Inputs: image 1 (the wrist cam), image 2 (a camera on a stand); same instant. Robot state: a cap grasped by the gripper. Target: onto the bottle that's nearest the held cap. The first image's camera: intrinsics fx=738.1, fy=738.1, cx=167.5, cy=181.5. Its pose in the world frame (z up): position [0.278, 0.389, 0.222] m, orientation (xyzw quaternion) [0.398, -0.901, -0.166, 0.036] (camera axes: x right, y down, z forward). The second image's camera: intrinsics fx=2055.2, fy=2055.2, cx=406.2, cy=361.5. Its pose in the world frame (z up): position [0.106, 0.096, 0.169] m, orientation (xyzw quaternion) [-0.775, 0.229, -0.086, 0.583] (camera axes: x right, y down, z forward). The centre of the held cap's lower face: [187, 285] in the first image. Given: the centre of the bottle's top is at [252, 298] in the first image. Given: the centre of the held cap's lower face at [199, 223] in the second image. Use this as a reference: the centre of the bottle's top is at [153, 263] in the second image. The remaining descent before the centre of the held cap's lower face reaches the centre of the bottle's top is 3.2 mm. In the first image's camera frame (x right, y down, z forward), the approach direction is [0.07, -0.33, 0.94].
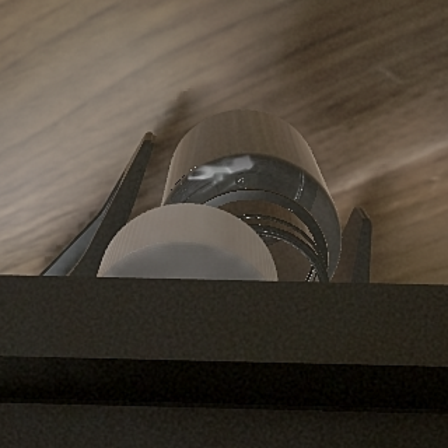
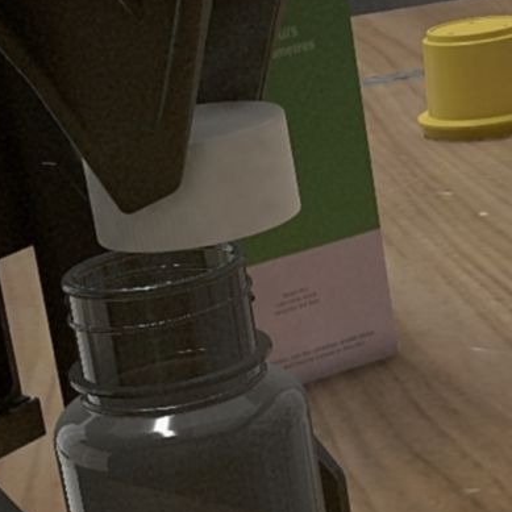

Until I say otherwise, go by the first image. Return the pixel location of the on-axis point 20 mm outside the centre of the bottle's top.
[257, 348]

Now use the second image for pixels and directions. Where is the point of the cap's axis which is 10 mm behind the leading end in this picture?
[190, 169]

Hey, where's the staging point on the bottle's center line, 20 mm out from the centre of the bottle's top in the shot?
[133, 153]

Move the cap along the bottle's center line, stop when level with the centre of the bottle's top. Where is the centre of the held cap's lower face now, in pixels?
[202, 240]

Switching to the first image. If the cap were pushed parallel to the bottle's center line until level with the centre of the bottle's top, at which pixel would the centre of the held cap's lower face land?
[188, 278]

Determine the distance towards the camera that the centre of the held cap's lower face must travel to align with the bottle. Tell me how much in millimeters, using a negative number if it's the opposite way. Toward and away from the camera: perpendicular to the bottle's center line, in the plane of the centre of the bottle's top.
-4

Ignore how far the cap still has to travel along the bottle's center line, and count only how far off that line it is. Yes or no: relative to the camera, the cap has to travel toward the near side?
No

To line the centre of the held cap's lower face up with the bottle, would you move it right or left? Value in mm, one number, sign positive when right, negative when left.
14

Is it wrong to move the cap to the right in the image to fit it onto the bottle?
No

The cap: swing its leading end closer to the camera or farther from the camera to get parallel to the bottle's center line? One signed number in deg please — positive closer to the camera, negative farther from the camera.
-0.7

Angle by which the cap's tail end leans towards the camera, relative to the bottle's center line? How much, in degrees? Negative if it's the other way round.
-0.7

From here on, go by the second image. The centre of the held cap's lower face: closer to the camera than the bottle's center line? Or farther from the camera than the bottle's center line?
farther
